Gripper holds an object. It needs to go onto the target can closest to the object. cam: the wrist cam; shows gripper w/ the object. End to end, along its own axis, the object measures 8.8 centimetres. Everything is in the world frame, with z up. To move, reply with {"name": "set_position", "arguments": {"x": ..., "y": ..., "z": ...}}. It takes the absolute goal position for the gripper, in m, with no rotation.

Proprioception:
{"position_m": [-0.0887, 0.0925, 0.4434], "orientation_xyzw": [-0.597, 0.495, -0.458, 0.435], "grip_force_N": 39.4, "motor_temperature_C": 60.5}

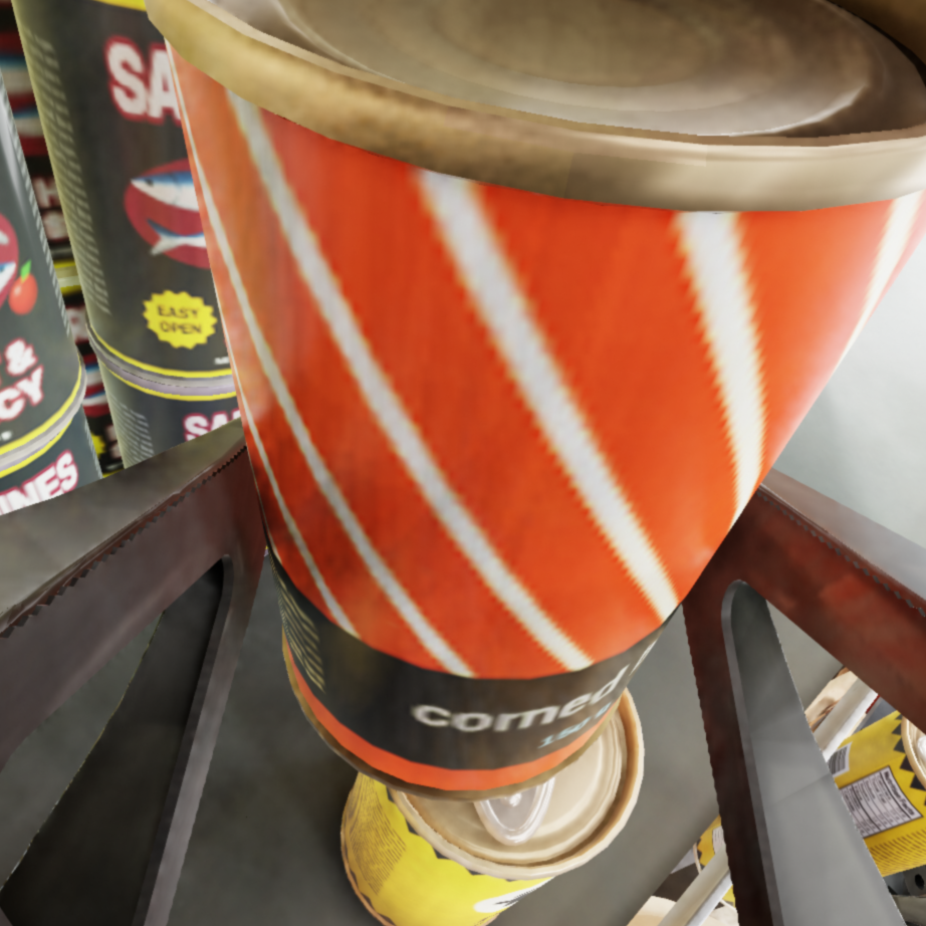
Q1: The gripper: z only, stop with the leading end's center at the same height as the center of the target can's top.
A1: {"name": "set_position", "arguments": {"x": -0.0887, "y": 0.0925, "z": 0.4106}}
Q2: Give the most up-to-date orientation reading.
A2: [-0.597, 0.495, -0.458, 0.435]
